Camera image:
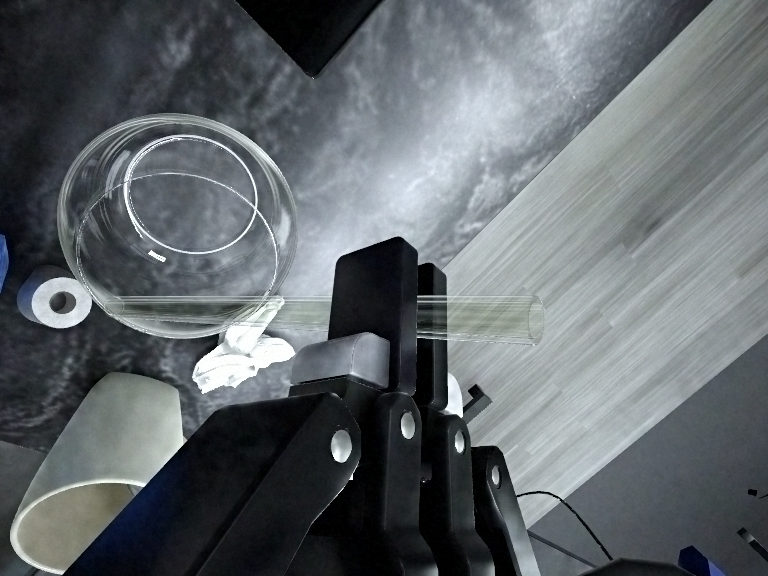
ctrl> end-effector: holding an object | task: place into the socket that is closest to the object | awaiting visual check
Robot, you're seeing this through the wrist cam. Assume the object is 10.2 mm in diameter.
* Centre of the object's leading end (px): (113, 306)
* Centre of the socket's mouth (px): (63, 302)
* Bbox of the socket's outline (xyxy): [49, 291, 76, 314]
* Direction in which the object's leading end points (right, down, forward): [-0.78, 0.01, 0.62]
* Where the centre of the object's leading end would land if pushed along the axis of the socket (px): (63, 297)
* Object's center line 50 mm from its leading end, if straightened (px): (161, 315)
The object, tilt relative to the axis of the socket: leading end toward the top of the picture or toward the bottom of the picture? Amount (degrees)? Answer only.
Down, 4 degrees
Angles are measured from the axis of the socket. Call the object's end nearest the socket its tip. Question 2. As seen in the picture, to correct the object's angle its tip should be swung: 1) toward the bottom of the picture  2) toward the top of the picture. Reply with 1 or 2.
2
